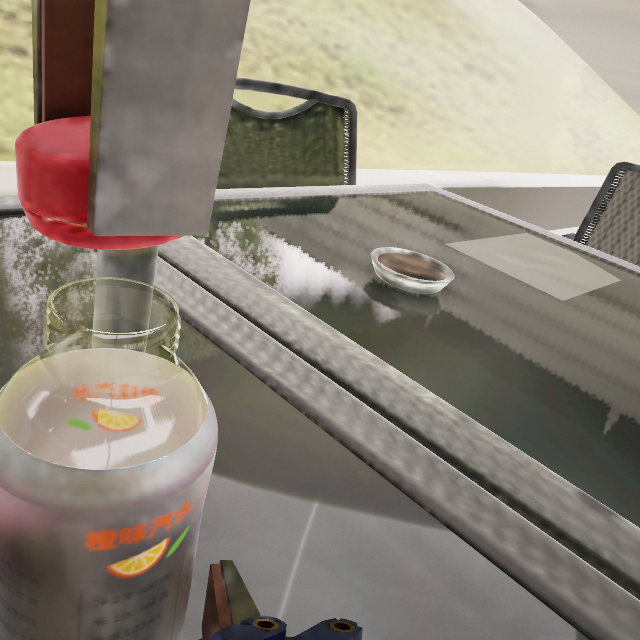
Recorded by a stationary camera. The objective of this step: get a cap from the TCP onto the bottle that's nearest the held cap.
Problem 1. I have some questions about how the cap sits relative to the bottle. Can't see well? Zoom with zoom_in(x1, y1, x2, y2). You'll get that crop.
zoom_in(0, 130, 310, 440)
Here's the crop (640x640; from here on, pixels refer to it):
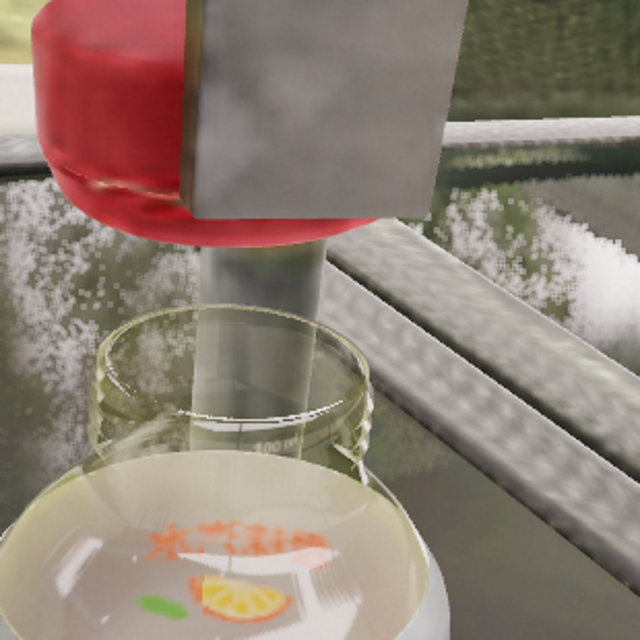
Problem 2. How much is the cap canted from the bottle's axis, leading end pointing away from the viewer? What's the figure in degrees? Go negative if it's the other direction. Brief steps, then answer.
If it were straight, the cap would be seen about 71° from end-on
It's seen about 67° from end-on
Its upper end leans 71 - 67 = 4° toward the viewer, so its leading end points away from the viewer
Answer: 4
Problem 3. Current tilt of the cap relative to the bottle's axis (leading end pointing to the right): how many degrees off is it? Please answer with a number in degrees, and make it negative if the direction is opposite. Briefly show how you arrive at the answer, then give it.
Leading end at [249, 178]
10 mm back along its center line: [240, 88]
If it were straight, that would be at [255, 87]
The difference has a component of 14.9 px to the left
At about 10.18 px/mm, that's 14.9 / 10.18 = 1.5 mm
Its upper end leans asin(1.5 / 10) = 9° that way, so its leading end points to the right
Answer: 9
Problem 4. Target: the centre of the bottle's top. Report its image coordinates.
[238, 358]
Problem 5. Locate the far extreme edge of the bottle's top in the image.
[242, 304]
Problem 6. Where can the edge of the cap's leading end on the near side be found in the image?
[245, 254]
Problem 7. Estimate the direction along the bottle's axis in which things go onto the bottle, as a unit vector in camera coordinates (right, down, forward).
[-0.22, 0.87, 0.44]
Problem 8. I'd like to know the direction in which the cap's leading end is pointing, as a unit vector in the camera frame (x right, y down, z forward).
[-0.10, 0.84, 0.54]
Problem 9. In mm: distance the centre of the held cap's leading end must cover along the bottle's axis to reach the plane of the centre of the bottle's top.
21.5 mm
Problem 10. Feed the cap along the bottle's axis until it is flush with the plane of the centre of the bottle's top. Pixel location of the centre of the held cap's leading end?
[237, 352]
